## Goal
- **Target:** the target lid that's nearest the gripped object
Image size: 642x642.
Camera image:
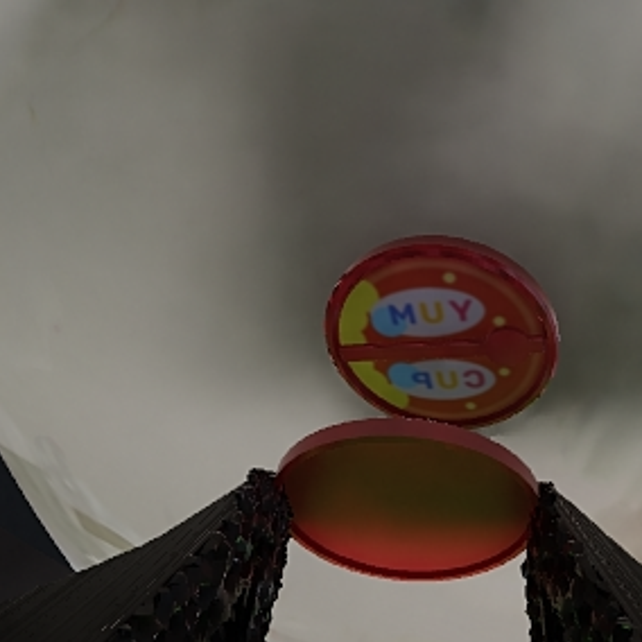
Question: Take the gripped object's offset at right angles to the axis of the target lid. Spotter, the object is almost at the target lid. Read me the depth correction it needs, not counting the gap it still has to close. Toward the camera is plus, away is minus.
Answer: +14 mm
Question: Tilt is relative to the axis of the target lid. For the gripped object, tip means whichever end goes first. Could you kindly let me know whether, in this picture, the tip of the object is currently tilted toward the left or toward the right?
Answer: The tip is tilted toward the left.
